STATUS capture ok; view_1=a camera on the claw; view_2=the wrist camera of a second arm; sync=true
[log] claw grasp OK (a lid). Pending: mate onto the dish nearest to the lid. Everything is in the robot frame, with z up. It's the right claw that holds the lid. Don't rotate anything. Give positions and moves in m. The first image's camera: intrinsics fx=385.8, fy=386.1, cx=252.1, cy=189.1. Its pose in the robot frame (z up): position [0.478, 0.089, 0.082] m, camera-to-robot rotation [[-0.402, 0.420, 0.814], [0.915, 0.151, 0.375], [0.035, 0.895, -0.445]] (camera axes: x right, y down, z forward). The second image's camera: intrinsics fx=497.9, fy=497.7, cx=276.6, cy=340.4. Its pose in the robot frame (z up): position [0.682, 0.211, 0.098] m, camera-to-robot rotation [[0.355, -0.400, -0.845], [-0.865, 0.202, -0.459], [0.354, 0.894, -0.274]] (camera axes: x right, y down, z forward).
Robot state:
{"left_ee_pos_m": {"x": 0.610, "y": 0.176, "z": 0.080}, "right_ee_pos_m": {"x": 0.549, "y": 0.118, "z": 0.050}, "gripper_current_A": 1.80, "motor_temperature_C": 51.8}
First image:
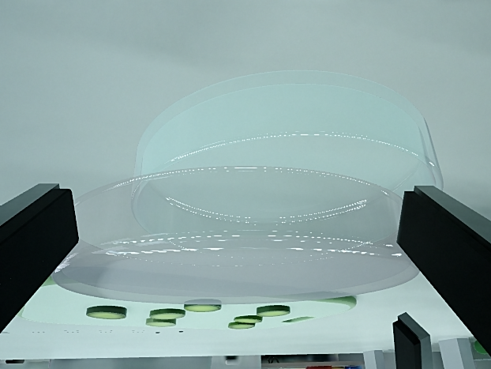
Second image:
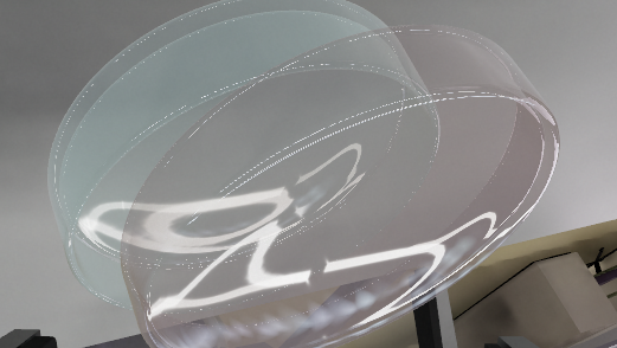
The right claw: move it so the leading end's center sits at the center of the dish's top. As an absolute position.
{"x": 0.543, "y": 0.132, "z": 0.045}
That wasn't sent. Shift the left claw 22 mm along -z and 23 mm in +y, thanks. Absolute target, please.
{"x": 0.610, "y": 0.199, "z": 0.058}
